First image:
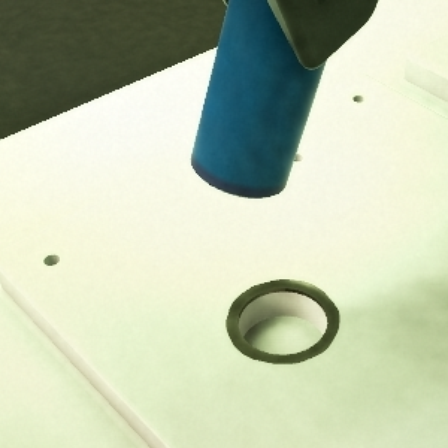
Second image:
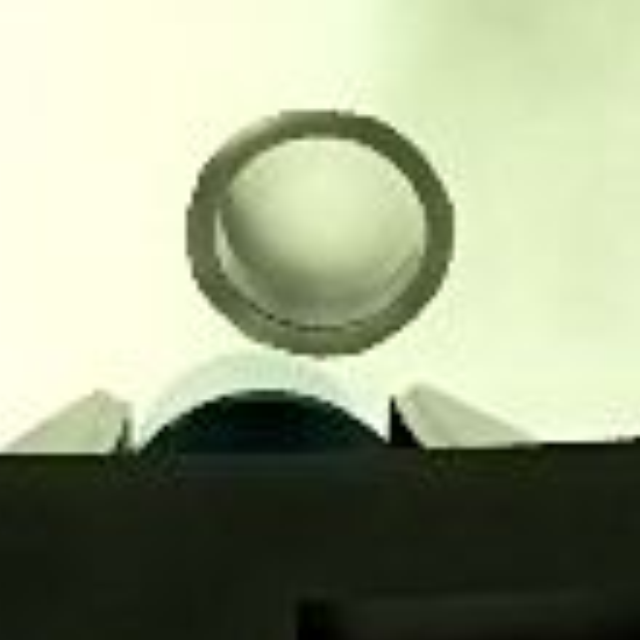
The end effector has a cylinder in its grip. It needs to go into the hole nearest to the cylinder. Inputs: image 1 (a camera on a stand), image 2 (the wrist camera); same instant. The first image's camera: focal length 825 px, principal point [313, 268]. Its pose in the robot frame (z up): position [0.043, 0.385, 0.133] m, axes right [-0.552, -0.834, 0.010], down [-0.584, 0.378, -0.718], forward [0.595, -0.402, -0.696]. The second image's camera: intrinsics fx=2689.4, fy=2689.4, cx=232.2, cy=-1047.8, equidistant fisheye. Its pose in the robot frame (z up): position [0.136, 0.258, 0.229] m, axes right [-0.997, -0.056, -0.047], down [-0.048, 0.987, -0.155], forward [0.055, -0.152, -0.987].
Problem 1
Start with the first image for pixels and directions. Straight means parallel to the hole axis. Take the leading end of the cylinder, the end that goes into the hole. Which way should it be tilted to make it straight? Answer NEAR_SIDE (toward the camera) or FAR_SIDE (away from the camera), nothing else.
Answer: FAR_SIDE
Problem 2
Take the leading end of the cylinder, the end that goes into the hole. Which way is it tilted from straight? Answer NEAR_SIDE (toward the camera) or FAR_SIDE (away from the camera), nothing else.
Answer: NEAR_SIDE
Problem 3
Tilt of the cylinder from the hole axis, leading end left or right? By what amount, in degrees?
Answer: 17° left
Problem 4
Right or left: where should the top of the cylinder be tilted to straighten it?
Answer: left
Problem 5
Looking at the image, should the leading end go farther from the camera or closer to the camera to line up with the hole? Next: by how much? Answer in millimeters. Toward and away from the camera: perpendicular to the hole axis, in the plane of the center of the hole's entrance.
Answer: 0.5 mm closer
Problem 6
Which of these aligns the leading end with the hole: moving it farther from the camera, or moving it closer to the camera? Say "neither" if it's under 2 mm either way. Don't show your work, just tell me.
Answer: neither
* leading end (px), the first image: [238, 172]
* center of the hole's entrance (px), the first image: [282, 320]
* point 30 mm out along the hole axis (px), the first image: [280, 199]
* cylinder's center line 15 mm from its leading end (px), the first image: [262, 89]
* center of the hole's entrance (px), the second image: [320, 235]
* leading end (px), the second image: [253, 460]
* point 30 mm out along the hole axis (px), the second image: [313, 364]
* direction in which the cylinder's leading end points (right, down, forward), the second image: [-0.01, 0.46, 0.89]
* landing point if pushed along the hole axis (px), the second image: [271, 295]
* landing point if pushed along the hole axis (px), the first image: [248, 320]
